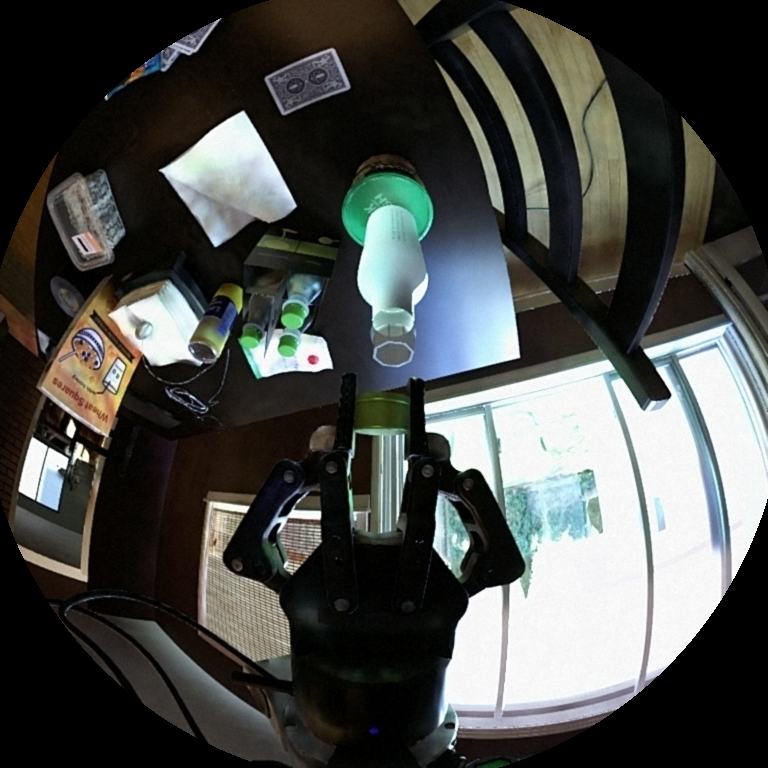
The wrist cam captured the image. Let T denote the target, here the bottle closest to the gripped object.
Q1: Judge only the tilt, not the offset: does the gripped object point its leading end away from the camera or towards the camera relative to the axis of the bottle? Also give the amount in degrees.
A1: 16° towards

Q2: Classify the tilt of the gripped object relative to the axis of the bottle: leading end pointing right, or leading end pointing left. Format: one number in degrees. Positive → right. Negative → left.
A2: +1
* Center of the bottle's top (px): [393, 354]
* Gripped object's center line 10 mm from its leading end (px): [381, 419]
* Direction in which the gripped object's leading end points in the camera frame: [0.03, -0.96, 0.28]
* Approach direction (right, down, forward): [0.02, -0.84, 0.54]
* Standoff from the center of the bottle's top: 26.8 mm
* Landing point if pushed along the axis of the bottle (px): [383, 355]
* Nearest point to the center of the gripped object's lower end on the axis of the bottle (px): [393, 398]
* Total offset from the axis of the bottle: 5.3 mm
